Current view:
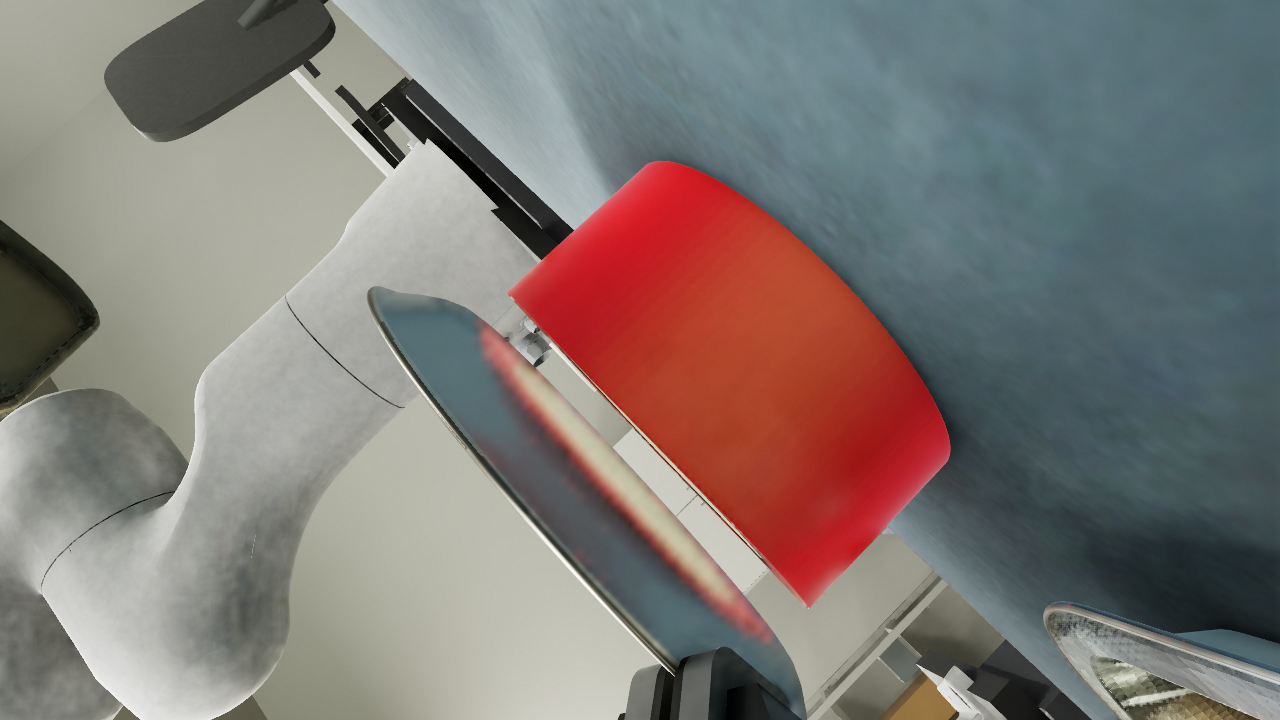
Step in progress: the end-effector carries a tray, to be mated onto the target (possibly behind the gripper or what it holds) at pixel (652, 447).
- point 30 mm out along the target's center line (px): [562, 534]
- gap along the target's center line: 9 mm

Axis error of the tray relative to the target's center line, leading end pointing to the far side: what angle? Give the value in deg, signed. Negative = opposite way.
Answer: -1

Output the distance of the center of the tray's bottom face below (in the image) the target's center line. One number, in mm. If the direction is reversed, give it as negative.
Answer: +1

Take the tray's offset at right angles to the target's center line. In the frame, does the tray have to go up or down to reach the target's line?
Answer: It has to go up in the frame.
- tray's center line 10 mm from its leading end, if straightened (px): [597, 506]
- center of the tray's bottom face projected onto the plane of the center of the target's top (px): [655, 450]

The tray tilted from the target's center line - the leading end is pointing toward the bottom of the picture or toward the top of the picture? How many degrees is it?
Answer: down, 1 deg
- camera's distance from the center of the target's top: 18.9 cm
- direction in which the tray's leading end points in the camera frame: [0.73, -0.68, 0.06]
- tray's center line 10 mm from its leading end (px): [597, 505]
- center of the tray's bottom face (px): [628, 476]
